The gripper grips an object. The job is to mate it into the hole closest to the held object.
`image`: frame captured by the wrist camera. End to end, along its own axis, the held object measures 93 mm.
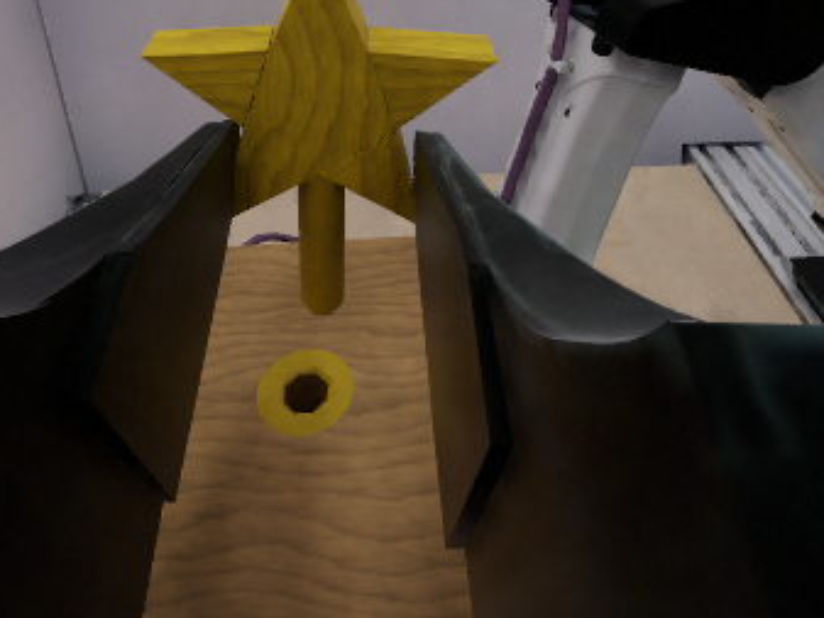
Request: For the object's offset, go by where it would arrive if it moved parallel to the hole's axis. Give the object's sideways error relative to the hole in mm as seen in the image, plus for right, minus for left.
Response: +7 mm
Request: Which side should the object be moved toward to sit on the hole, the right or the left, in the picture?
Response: left
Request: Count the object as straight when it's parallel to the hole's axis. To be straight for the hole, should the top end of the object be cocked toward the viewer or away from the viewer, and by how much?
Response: Away from the viewer, 5°
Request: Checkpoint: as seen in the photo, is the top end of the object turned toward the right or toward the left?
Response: right
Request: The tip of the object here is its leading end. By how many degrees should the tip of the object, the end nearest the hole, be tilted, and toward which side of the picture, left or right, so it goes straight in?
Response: 5° to the right
